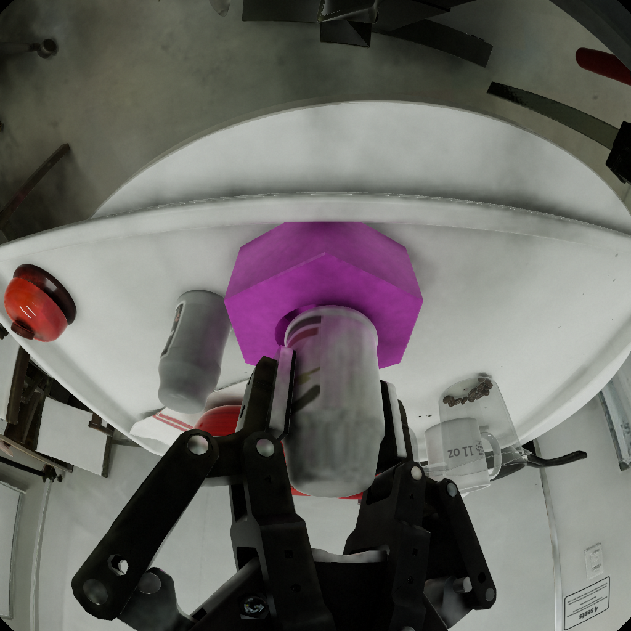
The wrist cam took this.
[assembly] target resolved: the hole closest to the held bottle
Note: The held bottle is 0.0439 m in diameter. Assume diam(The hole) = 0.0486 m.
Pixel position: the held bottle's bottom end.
(331, 340)
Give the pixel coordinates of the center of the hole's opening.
(323, 337)
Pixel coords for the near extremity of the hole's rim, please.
(322, 303)
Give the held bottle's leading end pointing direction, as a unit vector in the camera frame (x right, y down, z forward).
[0.03, -0.64, 0.77]
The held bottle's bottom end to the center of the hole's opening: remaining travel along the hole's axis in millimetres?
5.3 mm
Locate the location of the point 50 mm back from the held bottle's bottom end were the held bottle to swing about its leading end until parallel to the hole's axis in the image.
(333, 443)
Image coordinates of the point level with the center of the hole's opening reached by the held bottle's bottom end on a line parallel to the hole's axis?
(330, 331)
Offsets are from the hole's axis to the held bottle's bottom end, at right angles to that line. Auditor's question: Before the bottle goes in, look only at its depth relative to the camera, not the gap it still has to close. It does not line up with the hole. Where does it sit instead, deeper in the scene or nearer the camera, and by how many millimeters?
Nearer the camera, 4.4 mm
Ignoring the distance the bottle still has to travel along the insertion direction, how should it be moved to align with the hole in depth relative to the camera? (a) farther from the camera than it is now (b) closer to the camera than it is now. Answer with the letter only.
a
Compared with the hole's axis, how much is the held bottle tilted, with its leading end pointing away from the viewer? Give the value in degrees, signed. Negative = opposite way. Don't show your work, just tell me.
9
